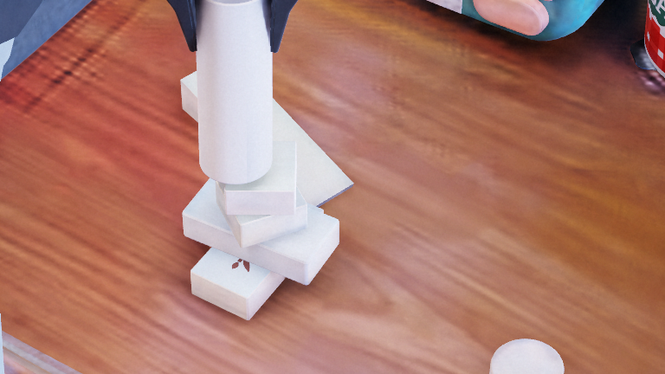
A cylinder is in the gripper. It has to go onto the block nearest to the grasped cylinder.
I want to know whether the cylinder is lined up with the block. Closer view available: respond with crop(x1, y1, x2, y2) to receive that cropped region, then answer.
crop(90, 0, 360, 270)
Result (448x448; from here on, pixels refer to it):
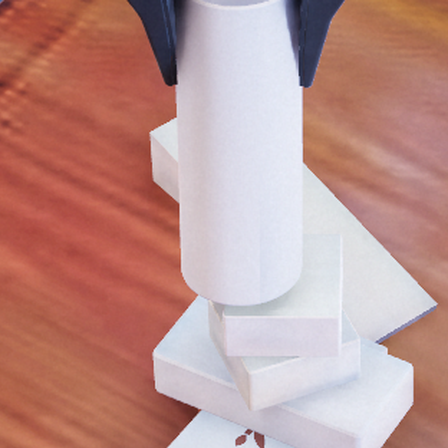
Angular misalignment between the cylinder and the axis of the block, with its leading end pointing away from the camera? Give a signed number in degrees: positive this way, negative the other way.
-5
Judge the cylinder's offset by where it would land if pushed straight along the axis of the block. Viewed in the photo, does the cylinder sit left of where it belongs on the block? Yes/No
Yes
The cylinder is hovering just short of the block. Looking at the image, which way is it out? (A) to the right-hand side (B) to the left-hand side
B
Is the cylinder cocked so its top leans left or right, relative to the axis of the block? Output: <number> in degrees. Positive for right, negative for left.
0
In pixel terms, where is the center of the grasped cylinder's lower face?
(241, 268)
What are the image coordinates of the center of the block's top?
(283, 274)
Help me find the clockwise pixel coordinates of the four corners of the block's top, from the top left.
(227, 232), (342, 233), (340, 317), (222, 317)
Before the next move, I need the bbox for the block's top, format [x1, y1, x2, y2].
[222, 232, 342, 317]
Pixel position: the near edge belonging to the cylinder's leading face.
(243, 307)
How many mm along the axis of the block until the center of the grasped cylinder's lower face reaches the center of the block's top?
3 mm
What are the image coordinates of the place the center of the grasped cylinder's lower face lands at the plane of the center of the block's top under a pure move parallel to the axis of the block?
(242, 276)
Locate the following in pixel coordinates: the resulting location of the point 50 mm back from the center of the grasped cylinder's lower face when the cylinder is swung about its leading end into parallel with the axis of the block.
(235, 121)
